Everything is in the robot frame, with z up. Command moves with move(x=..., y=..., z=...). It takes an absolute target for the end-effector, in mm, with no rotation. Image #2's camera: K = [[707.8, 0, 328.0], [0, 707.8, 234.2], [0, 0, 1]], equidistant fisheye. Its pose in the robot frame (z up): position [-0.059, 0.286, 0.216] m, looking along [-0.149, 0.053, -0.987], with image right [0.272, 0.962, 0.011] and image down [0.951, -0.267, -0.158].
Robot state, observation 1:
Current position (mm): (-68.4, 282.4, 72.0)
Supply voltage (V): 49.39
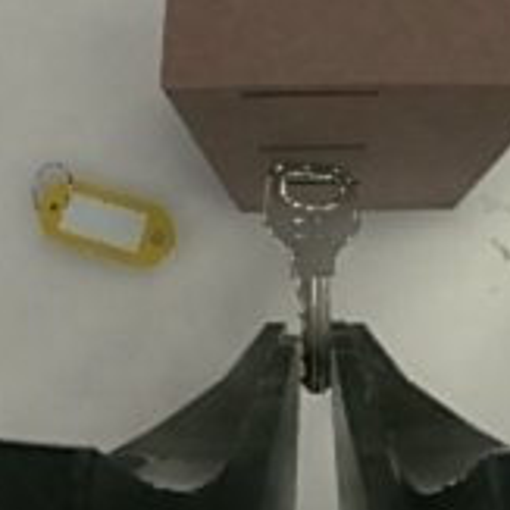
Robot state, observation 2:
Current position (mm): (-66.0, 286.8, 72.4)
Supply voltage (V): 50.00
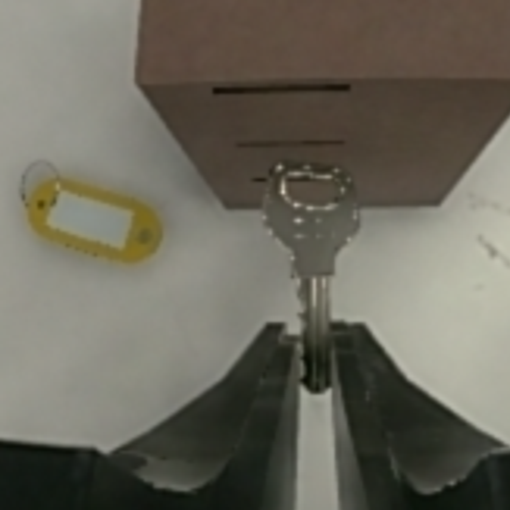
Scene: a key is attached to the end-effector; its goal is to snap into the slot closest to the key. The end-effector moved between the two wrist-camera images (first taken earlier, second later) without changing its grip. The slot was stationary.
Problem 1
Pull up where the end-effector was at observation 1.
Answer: (-68.4, 282.4, 72.0)
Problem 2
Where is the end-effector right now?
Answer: (-66.0, 286.8, 72.4)
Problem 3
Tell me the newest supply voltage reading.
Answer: 50.00 V
